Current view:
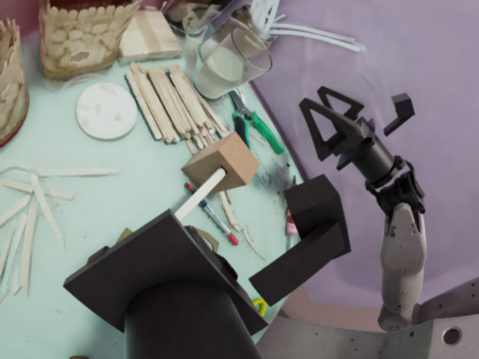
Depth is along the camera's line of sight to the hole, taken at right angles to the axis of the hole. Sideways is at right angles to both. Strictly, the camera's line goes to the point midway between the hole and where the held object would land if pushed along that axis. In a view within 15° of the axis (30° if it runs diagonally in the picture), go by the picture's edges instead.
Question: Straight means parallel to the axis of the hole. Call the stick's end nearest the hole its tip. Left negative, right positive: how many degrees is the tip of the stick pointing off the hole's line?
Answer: 5.6°

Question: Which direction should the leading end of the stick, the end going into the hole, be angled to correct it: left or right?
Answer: left

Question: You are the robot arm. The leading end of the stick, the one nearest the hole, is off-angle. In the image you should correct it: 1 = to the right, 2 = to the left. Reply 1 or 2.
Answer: 2
